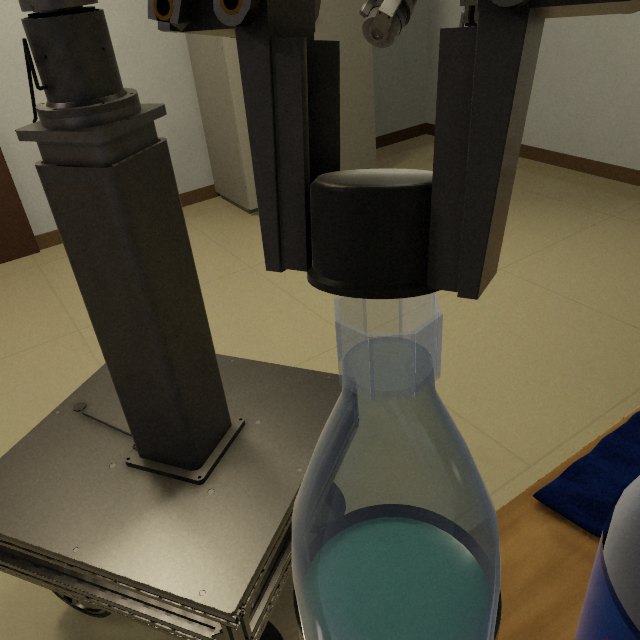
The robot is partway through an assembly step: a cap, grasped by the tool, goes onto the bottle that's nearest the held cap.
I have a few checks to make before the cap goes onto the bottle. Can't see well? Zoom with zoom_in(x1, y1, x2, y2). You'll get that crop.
zoom_in(220, 170, 470, 420)
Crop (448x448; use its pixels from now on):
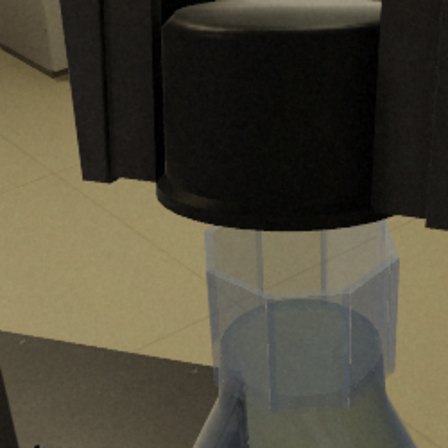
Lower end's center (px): (284, 190)
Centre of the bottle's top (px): (299, 242)
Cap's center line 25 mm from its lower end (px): (286, 17)
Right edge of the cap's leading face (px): (416, 190)
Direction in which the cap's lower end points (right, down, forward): [0.03, 0.94, 0.35]
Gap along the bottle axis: 11 mm
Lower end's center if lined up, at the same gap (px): (297, 178)
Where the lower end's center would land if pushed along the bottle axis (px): (287, 256)
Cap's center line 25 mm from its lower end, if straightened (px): (278, 26)
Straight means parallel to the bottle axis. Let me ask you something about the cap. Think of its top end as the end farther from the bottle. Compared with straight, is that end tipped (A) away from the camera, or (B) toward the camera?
A
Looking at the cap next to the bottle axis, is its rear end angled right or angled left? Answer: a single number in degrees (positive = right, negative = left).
+3
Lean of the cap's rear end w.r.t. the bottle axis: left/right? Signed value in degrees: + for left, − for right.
-3
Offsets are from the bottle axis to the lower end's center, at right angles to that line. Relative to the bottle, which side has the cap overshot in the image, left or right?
Left
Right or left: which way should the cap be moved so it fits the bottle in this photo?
right
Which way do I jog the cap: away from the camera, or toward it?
away
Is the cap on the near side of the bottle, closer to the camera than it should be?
Yes
